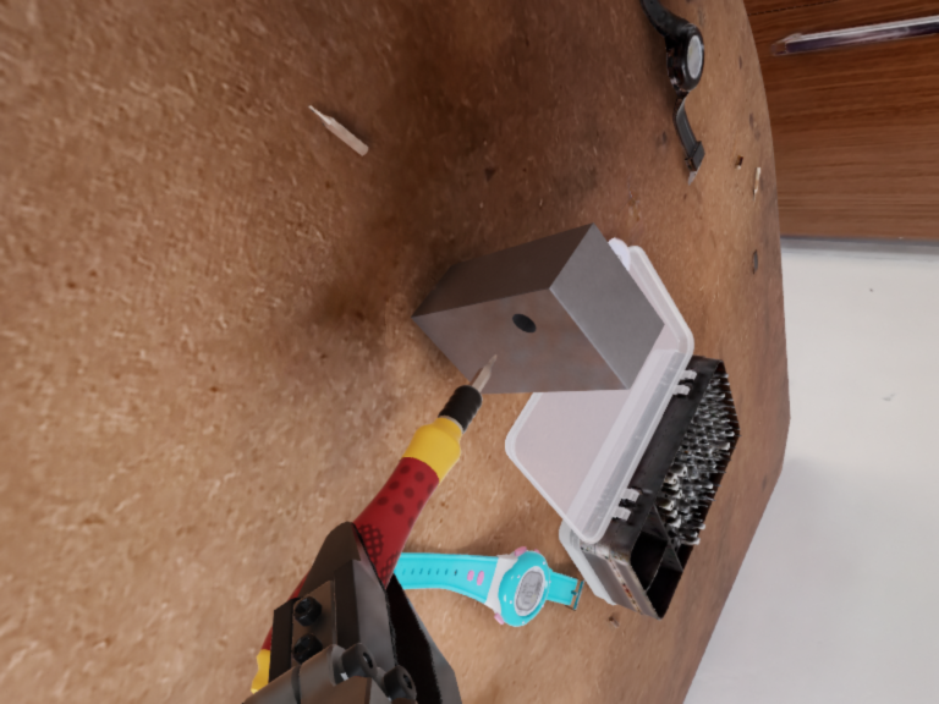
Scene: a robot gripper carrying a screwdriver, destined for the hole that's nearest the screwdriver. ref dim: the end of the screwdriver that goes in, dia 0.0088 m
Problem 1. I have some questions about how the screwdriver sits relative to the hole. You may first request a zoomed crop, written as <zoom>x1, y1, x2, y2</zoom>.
<zoom>420, 270, 610, 460</zoom>
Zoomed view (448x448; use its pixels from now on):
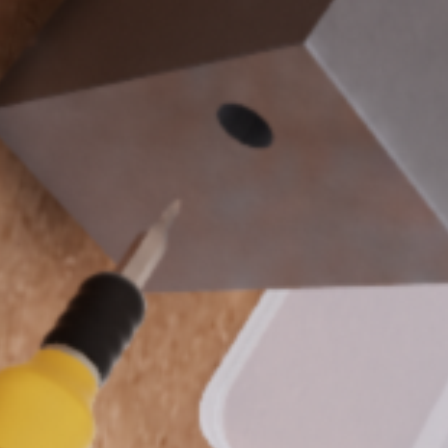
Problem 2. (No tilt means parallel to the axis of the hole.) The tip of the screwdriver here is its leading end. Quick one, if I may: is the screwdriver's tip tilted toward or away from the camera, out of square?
Away
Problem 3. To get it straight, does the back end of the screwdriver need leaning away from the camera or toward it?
Away from the camera
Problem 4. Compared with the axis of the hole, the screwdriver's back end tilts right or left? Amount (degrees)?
1 degree right
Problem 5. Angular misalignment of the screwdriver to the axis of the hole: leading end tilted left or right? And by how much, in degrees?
1 degree left
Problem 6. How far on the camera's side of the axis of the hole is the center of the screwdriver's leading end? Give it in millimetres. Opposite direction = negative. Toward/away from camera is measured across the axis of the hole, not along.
5.7
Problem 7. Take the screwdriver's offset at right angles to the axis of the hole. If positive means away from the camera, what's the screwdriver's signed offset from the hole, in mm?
-5.7 mm
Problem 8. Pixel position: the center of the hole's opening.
(245, 126)
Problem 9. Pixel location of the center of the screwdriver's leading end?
(178, 201)
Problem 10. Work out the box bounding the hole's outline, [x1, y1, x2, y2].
[217, 103, 273, 148]
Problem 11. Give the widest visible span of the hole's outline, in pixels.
64
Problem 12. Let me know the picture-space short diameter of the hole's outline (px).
34
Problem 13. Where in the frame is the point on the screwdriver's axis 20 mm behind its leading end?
(119, 292)
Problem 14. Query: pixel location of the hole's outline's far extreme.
(235, 139)
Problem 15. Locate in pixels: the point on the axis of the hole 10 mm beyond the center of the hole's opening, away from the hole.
(213, 172)
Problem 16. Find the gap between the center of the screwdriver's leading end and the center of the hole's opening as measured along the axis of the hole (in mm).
20.7
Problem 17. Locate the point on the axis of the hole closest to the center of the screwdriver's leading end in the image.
(179, 223)
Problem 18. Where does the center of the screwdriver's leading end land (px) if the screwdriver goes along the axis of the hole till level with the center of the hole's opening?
(245, 102)
